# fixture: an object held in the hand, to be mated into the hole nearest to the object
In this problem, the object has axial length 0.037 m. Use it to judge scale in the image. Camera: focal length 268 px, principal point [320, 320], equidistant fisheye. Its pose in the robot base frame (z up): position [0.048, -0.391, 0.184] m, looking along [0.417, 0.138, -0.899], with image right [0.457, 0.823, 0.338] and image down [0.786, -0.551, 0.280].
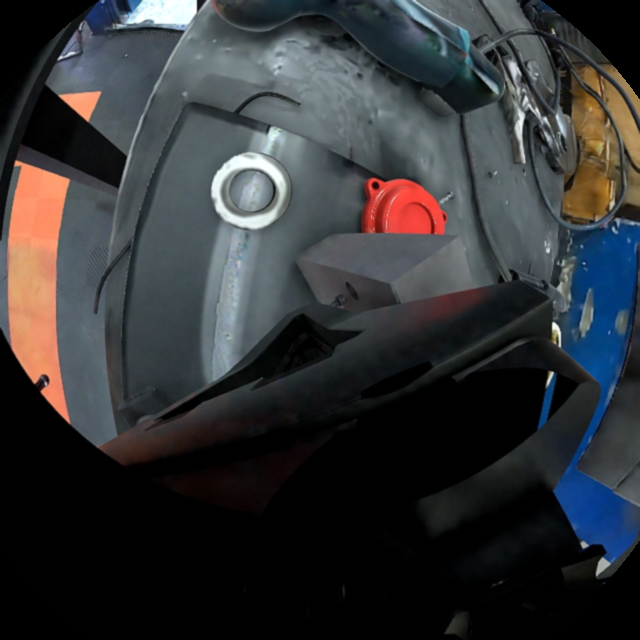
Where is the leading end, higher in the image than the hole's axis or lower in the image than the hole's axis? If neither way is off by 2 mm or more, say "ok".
ok

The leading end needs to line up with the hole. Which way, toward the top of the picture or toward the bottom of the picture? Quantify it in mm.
up, 0.5 mm

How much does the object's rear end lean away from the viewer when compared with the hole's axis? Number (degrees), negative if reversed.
0

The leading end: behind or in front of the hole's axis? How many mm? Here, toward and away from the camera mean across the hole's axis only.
behind, 7.9 mm

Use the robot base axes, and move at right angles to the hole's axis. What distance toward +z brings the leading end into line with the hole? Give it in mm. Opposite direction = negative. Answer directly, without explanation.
7.0
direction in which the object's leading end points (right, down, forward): [0.83, -0.54, 0.13]

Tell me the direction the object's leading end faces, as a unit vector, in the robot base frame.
[0.01, 1.00, 0.01]

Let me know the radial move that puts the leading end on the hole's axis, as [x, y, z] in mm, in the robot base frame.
[-3.6, 0.0, 7.0]
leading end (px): [343, 298]
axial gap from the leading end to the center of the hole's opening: 1.7 mm
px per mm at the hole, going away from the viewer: 0.9
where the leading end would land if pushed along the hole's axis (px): [347, 295]

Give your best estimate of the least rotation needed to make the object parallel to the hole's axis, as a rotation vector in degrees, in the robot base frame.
[0, 0, 0]
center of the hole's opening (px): [352, 291]
